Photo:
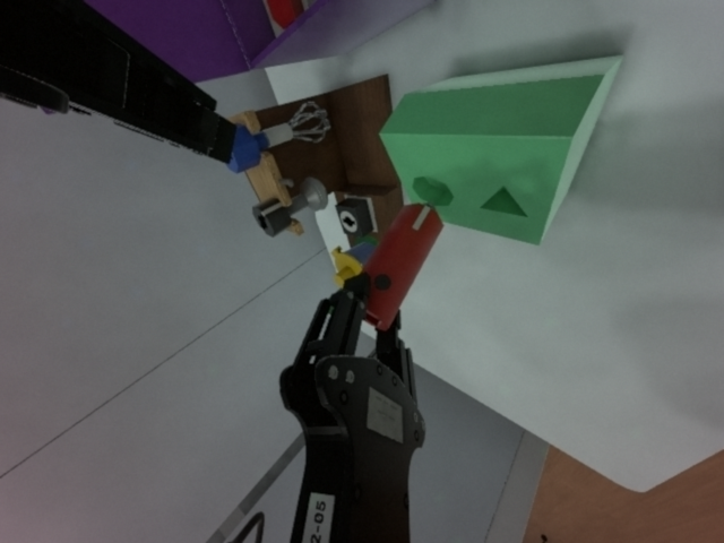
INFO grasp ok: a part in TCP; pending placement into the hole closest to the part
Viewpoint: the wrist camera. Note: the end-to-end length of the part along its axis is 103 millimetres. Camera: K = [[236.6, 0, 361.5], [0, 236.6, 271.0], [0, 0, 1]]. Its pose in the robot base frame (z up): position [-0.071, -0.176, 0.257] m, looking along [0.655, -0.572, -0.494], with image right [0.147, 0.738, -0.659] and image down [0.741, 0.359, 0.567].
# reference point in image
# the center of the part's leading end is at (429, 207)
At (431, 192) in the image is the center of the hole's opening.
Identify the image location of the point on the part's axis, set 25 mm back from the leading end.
(415, 229)
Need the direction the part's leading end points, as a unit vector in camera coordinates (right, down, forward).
[0.51, -0.78, 0.35]
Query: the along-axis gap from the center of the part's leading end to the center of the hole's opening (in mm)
16.0
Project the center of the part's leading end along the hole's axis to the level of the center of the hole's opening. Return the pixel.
(438, 191)
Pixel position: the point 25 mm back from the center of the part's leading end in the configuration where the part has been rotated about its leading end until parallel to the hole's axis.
(414, 232)
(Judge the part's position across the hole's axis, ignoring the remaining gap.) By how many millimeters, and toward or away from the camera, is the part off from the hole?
5.6 mm toward the camera.
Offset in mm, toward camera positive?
5.6 mm
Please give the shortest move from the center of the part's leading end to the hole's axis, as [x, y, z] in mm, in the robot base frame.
[2.4, -6.6, -1.3]
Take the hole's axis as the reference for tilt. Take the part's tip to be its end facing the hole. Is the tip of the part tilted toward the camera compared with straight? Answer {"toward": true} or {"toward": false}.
{"toward": false}
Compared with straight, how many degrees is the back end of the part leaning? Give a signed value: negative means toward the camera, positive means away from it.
-14°
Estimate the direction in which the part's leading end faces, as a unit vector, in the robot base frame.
[-0.28, -0.10, -0.96]
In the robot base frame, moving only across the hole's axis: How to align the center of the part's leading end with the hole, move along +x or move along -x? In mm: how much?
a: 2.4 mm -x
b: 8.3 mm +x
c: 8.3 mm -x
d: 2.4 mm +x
d
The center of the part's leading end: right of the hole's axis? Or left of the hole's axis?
Right
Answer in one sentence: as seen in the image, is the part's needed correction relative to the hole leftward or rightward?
Its needed correction is leftward.
